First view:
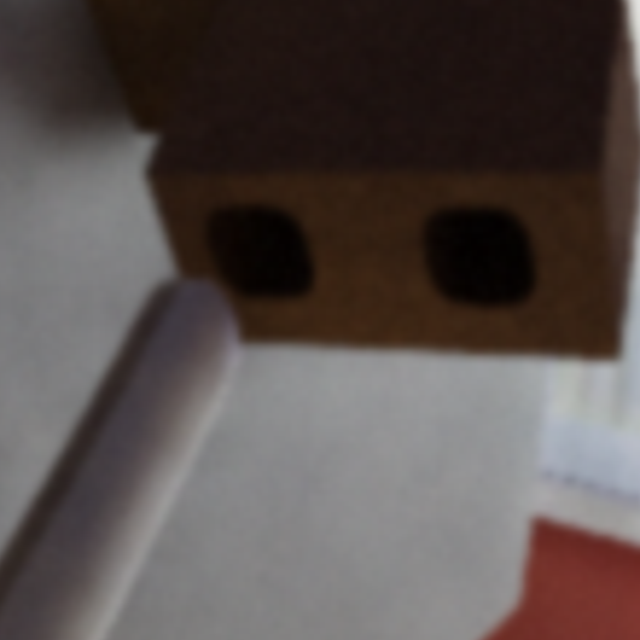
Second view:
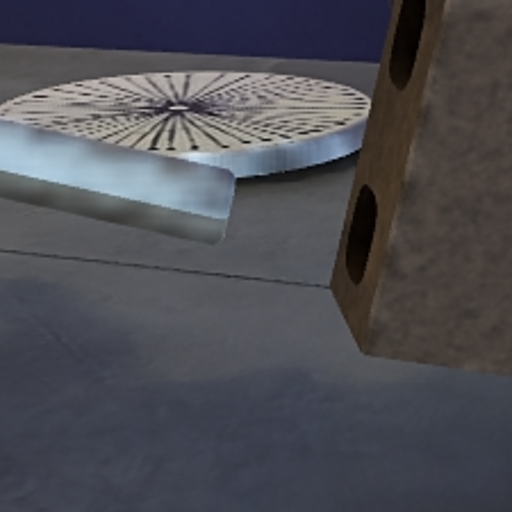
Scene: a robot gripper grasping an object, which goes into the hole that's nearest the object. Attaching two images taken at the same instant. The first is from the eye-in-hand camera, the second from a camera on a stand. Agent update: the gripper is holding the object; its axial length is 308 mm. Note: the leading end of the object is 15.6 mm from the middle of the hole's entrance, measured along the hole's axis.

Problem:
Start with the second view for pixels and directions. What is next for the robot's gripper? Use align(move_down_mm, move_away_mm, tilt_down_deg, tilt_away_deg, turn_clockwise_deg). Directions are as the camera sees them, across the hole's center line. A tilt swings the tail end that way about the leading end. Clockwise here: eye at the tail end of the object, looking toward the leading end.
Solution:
align(0.5, -5.4, 2, -8, 0)
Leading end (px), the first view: [197, 320]
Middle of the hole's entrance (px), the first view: [260, 253]
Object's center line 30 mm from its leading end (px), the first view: [79, 531]
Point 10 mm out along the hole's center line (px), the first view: [234, 320]
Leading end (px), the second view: [230, 209]
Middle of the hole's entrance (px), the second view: [360, 234]
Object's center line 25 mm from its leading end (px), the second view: [31, 170]
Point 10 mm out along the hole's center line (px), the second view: [281, 222]
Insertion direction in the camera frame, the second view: [0.98, 0.13, 0.16]
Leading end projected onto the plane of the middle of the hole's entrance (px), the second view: [351, 228]
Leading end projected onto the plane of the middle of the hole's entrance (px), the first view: [240, 213]
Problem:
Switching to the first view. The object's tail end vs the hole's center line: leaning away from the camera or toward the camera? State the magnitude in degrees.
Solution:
Toward, 7°
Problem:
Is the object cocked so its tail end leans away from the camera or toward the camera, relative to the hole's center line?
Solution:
Toward
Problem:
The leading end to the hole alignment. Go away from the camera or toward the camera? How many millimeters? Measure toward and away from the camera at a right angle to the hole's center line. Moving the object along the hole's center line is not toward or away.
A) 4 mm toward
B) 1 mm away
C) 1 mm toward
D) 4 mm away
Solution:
D
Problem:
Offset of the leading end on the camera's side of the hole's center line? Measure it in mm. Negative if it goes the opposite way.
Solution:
4
